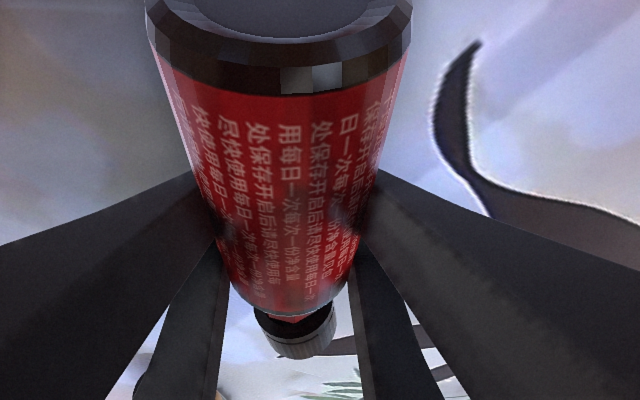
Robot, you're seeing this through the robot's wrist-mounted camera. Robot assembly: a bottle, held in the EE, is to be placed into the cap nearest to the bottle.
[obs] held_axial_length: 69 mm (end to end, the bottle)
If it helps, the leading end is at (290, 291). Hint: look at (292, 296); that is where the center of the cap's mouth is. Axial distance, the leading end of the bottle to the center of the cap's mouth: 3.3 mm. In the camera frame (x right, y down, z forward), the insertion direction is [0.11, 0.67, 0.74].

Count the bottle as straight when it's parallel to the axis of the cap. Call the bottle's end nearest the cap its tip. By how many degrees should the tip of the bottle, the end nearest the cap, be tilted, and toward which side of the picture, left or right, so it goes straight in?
7° to the right
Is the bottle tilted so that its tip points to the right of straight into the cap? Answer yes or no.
no
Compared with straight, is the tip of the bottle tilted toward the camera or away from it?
The tip is tilted 8° away from the camera.
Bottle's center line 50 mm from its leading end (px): (286, 134)
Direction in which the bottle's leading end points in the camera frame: [-0.05, 0.60, 0.80]
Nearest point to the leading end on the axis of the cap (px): (289, 290)
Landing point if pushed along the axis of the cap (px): (292, 298)
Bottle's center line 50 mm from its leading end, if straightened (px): (231, 115)
